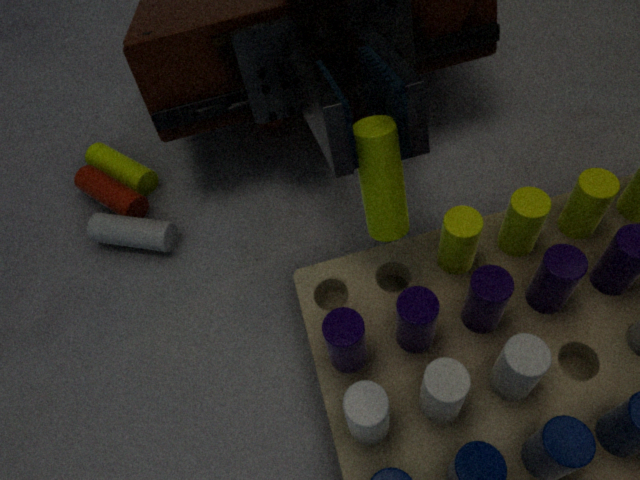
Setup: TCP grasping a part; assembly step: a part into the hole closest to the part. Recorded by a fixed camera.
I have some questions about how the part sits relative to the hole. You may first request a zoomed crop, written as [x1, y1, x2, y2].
[230, 70, 530, 370]
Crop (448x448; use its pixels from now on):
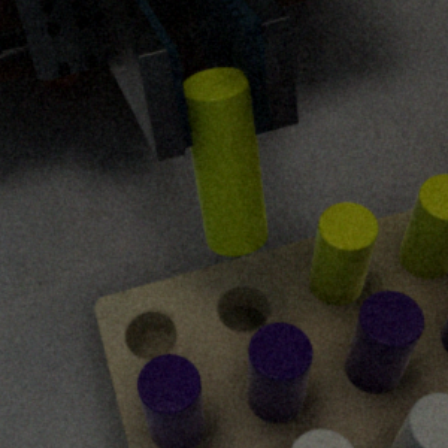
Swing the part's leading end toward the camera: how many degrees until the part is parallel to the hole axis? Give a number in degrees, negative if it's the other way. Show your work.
If it were straight, the part would be seen about 32° from end-on
It's seen about 53° from end-on
Its back end leans 53 - 32 = 21° away from the camera, so its leading end points toward the camera
=> -21
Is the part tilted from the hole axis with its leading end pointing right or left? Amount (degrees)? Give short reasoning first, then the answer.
Leading end at [237, 238]
30 mm back along its center line: [221, 126]
If it were straight, that would be at [237, 158]
The difference has a component of 16.7 px left
At about 4.88 px/mm, that's 16.7 / 4.88 = 3.4 mm
Its back end leans asin(3.4 / 30) = 7° that way, so its leading end points right
=> right, 7°
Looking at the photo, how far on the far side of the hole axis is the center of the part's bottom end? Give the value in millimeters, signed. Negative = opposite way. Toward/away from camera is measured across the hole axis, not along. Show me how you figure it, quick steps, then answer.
Leading end at [237, 238], hole at [243, 308]
Gap along the axis ≈ 36.6 mm
Pushed straight in, it lands at [237, 310]
Its miss has a component of 2.0 px toward the camera
Scale that way ≈ 3.25 px/mm
Offset = 2.0 / 3.25 = 0.6 mm
=> -0.6
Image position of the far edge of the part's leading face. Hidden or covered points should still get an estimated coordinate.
[238, 220]
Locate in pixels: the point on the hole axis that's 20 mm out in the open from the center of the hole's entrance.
[244, 271]
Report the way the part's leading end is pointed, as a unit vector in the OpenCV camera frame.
[0.19, 0.78, 0.60]
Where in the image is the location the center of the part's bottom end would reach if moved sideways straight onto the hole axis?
[244, 236]
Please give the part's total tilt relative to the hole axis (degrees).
21°
